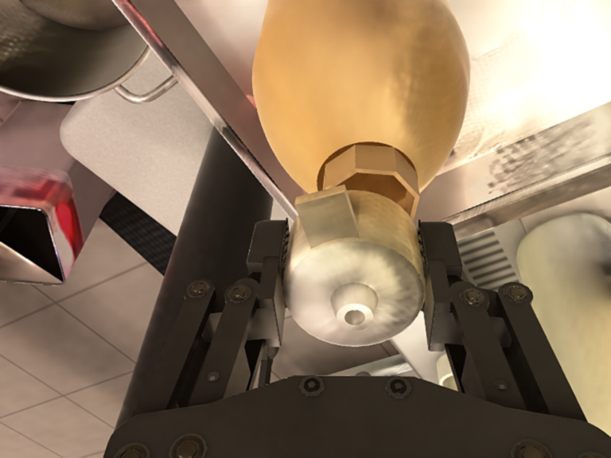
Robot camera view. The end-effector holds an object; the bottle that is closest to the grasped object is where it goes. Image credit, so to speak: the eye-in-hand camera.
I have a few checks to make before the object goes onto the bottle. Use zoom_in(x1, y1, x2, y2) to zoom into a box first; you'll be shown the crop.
zoom_in(230, 130, 490, 390)
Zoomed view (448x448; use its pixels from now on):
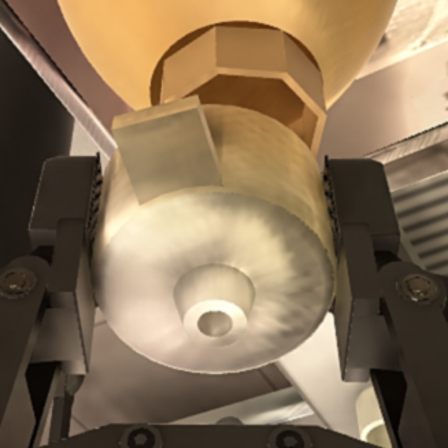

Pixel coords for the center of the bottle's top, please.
(239,134)

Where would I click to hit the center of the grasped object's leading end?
(211,196)

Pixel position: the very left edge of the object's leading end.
(100,201)

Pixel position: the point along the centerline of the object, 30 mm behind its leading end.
(215,321)

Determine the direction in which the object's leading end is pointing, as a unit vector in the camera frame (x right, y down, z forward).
[0.05, -0.57, 0.82]

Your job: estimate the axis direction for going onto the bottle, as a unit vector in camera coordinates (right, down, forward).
[0.05, -0.67, 0.74]

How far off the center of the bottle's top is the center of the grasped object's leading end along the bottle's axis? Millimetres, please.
18.1 mm

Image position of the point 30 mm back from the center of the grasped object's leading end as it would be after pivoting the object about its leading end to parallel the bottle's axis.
(213,340)

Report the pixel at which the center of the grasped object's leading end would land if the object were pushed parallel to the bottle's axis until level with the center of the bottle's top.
(210,127)

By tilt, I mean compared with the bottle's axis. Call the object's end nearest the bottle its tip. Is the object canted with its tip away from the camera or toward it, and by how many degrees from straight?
Tip away from the camera, 7.6°

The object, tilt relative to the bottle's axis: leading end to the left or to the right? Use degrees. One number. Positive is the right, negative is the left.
-0.9

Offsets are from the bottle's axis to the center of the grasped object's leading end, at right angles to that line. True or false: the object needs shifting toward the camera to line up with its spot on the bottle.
False

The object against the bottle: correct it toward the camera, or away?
away
